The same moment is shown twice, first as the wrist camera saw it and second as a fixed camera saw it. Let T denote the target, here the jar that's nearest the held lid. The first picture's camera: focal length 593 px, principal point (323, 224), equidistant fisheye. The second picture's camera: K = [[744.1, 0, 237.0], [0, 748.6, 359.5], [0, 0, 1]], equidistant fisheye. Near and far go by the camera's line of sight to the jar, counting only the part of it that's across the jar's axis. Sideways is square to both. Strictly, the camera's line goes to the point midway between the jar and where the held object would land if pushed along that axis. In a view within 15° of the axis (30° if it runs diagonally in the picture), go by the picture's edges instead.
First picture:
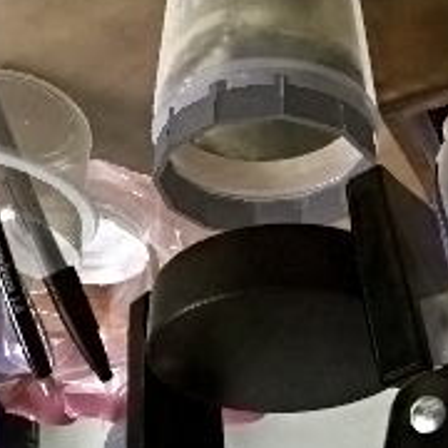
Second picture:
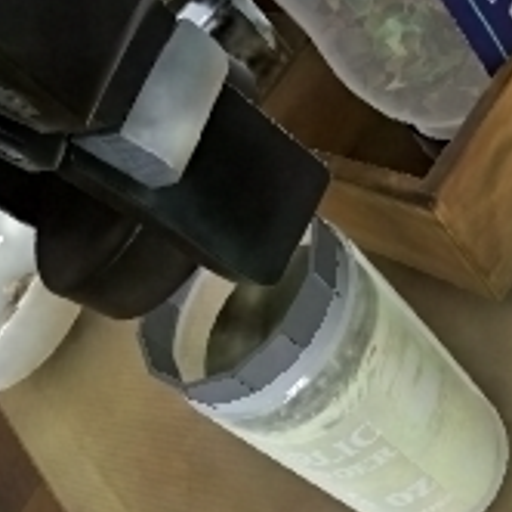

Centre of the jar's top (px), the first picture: (266, 186)
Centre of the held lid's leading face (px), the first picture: (283, 304)
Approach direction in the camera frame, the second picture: [0.62, 0.43, 0.66]
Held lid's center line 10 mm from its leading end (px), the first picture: (285, 349)
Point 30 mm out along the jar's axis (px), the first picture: (272, 326)
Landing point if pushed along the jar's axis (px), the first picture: (278, 203)
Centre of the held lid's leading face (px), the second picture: (165, 185)

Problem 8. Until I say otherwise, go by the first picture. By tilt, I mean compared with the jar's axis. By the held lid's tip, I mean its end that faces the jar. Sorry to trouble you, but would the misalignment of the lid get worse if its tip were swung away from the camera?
Yes
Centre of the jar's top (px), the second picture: (220, 281)
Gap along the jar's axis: 23.0 mm

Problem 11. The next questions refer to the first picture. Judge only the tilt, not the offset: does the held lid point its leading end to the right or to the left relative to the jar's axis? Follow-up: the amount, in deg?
1° right
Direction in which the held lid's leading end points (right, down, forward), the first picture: [-0.06, -0.78, 0.63]
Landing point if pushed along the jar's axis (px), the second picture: (244, 251)

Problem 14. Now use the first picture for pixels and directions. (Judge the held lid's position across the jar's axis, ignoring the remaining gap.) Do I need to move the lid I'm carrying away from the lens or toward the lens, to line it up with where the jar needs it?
I need to move it toward the lens.
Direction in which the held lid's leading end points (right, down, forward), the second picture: [0.75, 0.30, 0.59]

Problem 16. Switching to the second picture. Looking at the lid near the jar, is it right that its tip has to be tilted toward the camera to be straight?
No
